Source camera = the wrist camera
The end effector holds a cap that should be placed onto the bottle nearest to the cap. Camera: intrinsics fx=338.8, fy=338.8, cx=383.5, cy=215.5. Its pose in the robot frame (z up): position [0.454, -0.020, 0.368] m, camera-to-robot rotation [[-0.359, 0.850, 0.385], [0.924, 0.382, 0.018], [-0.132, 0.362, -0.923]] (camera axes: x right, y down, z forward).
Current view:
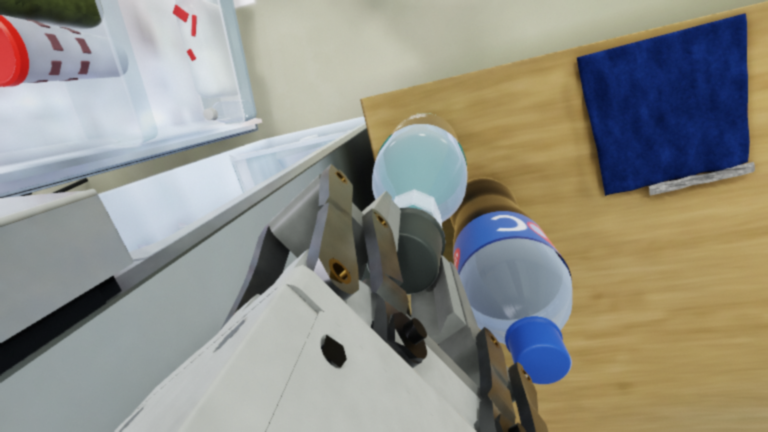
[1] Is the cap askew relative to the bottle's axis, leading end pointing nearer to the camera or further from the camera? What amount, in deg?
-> 3 degrees nearer
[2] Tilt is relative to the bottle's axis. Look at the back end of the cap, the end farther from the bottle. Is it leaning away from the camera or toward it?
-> Away
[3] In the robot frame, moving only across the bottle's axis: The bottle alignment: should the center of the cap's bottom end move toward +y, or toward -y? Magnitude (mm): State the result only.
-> 0 mm
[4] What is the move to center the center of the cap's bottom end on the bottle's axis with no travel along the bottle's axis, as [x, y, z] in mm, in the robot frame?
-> [-5.0, -0.4, 0.0]
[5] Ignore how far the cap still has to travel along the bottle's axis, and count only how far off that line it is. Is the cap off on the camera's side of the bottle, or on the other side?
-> the other side
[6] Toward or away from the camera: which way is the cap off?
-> Away from the camera
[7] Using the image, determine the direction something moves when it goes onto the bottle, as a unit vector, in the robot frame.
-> [0.00, 0.00, -1.00]
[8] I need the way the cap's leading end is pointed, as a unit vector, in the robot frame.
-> [-0.07, 0.07, -1.00]
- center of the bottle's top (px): (412, 229)
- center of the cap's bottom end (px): (409, 240)
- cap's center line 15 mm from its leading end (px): (404, 254)
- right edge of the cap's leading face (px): (445, 247)
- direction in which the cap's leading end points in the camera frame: [0.22, -0.40, 0.89]
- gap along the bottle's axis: 3 mm
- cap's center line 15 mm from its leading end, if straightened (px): (407, 253)
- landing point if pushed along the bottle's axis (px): (409, 237)
